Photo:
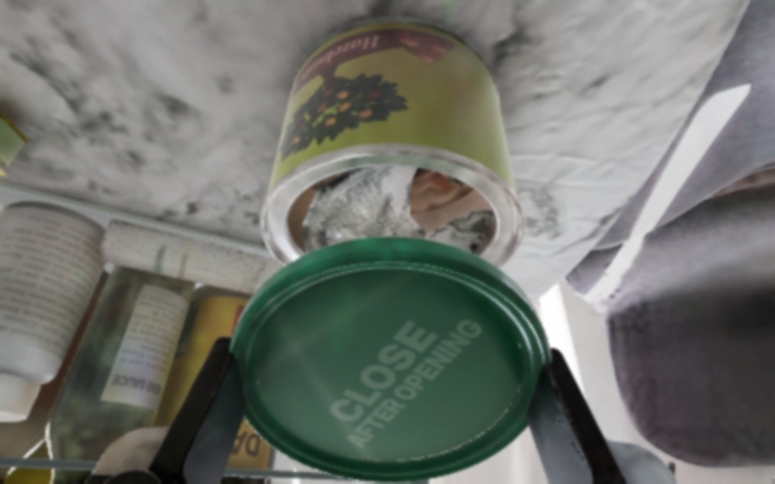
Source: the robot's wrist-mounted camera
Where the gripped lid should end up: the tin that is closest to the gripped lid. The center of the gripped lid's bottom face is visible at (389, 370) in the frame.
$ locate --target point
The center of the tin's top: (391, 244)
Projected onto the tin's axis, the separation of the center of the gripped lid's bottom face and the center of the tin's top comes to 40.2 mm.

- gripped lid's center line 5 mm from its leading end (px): (389, 384)
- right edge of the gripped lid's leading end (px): (543, 372)
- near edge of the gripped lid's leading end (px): (390, 235)
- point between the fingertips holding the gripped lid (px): (389, 340)
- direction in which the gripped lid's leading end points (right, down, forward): [0.00, -0.50, 0.87]
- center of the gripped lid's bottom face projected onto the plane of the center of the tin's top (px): (391, 250)

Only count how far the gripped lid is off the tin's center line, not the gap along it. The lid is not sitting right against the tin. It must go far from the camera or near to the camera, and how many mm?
Near to the camera, by 4 mm.

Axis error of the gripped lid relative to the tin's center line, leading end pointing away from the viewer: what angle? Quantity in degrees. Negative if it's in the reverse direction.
27

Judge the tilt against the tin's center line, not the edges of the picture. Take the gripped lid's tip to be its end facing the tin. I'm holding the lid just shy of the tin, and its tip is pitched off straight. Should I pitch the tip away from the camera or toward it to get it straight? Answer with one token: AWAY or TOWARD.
TOWARD
